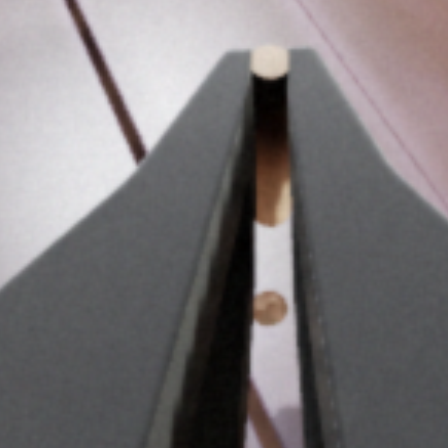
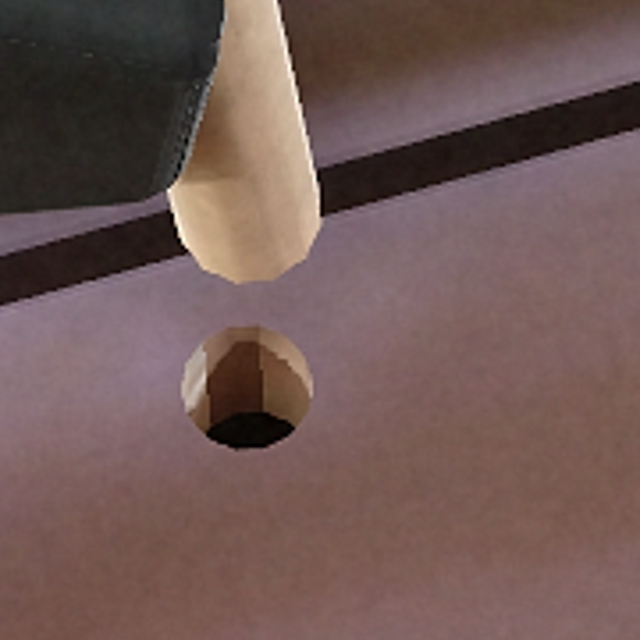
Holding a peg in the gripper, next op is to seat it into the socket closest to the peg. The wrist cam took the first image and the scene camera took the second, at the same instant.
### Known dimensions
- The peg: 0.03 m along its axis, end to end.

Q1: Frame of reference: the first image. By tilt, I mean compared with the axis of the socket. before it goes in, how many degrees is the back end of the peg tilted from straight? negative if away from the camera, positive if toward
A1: +4°
